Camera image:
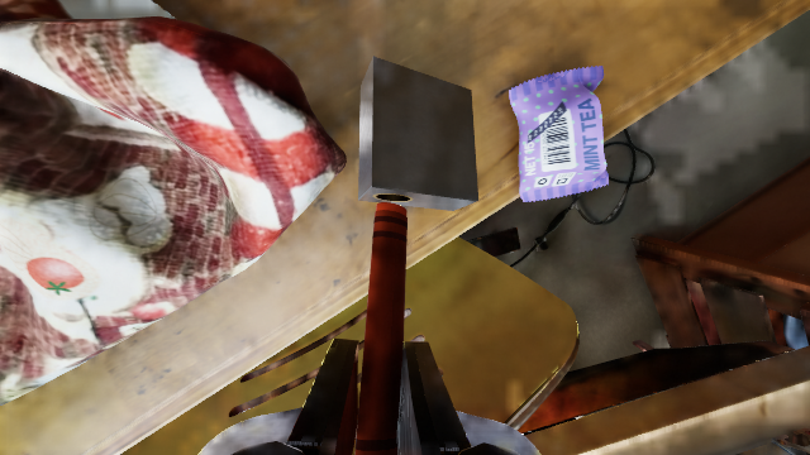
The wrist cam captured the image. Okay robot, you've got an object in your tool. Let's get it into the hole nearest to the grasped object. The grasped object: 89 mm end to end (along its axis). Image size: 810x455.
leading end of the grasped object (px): (391, 207)
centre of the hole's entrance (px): (393, 197)
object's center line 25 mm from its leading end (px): (387, 279)
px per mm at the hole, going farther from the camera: 0.8
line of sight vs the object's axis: 64°
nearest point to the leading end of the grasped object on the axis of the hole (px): (393, 209)
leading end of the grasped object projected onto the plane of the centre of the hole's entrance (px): (391, 195)
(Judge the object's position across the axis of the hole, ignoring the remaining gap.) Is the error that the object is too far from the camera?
No
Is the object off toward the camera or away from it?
toward
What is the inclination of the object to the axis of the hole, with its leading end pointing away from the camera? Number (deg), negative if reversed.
11
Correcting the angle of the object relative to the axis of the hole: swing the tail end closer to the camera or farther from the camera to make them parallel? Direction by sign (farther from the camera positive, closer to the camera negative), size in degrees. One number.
11
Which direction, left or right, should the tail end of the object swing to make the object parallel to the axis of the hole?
right
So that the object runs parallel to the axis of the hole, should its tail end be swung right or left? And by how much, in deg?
3° right
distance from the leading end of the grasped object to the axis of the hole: 3 mm
